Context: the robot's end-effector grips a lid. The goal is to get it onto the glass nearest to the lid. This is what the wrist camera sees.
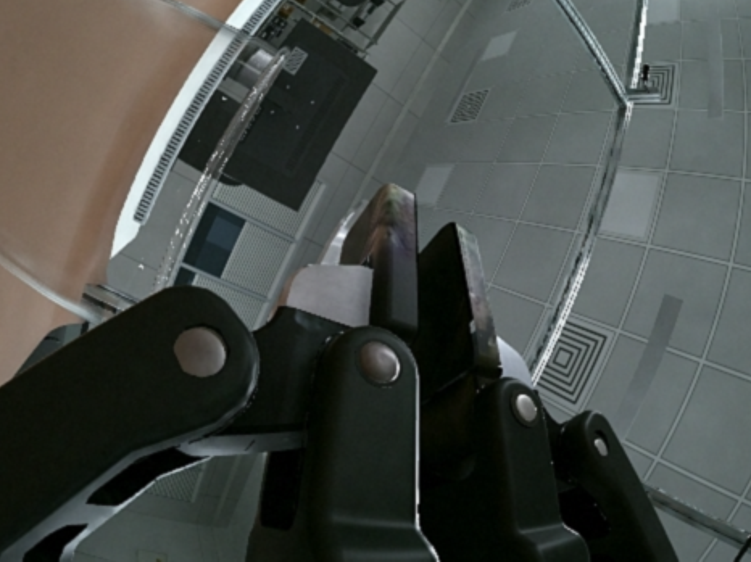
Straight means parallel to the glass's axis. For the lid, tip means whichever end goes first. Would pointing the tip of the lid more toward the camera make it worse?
No
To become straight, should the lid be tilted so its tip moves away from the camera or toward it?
It should be tilted so its tip moves toward the camera.
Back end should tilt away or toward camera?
away
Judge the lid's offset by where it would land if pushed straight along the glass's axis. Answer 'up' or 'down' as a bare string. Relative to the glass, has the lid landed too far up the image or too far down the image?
down
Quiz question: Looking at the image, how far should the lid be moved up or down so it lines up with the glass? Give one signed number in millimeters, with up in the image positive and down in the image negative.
+29 mm
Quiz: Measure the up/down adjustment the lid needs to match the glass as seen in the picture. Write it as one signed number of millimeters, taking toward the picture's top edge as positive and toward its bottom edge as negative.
+29 mm
